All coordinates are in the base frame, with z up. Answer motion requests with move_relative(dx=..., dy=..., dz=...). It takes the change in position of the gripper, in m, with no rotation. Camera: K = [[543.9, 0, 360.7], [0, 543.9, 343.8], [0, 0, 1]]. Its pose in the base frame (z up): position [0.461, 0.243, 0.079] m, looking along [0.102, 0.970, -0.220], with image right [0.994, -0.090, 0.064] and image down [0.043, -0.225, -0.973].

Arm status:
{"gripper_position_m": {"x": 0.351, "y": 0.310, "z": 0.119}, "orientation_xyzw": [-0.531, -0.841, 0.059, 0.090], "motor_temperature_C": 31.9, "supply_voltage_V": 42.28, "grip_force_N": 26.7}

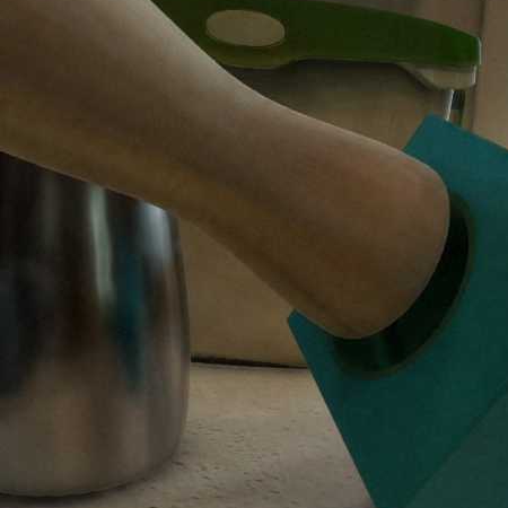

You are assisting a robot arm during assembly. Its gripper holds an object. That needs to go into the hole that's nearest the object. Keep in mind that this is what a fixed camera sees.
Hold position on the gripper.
move_relative(dx=0.000, dy=0.000, dz=0.000)
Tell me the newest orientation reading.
[-0.531, -0.841, 0.059, 0.090]
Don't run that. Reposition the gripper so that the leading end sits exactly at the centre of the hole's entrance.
move_relative(dx=0.002, dy=0.000, dz=-0.006)
